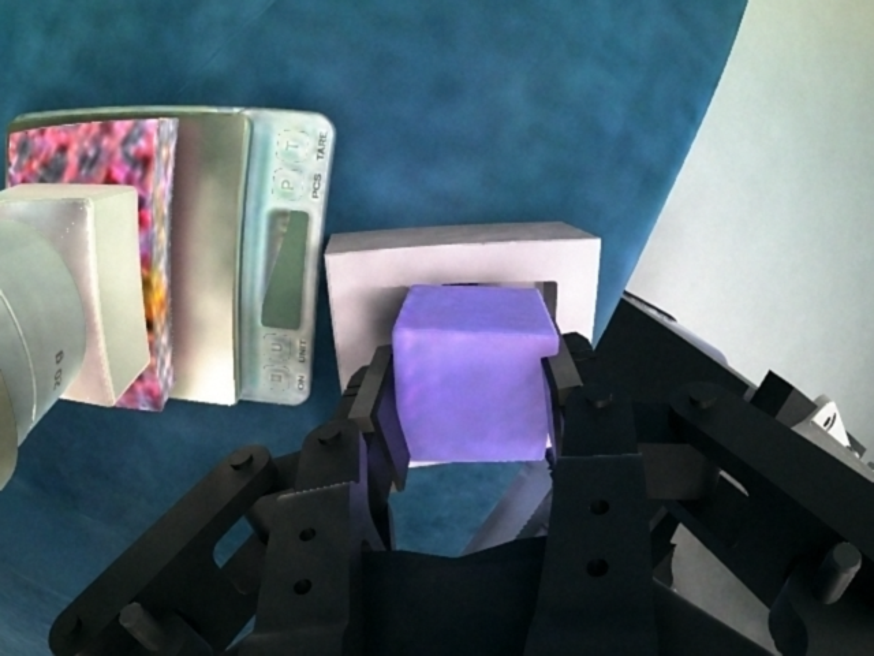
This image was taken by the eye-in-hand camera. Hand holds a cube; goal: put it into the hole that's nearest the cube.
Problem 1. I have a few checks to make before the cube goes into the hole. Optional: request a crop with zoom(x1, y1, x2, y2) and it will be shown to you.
zoom(270, 150, 620, 500)
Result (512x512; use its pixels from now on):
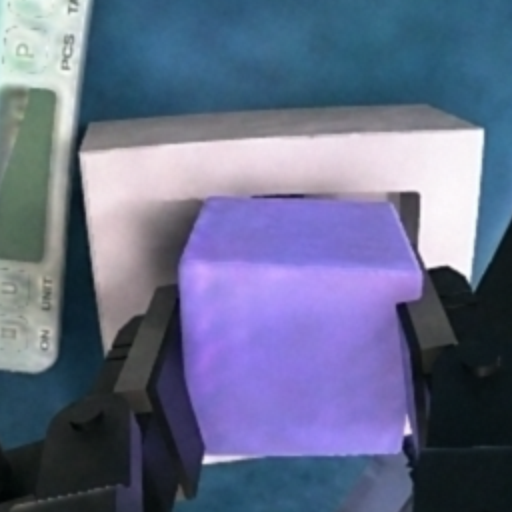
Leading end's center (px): [299, 278]
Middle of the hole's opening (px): [335, 272]
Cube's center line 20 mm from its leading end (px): [299, 325]
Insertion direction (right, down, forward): [-0.16, -0.38, 0.91]
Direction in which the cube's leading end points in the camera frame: [0.07, -0.40, 0.92]
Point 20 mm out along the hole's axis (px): [364, 313]
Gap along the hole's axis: 5.9 mm
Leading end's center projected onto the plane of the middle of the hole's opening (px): [292, 266]
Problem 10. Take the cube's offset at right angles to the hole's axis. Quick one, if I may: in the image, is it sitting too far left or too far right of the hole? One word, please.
left
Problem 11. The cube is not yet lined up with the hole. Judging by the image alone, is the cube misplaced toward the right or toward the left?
Toward the left
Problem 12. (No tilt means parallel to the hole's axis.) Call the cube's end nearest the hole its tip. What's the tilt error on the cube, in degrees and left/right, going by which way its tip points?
13° right
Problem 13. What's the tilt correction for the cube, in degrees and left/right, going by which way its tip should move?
13° left
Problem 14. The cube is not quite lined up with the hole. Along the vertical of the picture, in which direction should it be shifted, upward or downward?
Downward
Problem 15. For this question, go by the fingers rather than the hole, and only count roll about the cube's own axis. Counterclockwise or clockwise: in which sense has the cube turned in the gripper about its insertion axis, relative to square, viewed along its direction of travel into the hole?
Clockwise
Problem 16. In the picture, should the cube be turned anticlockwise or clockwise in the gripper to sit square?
anticlockwise
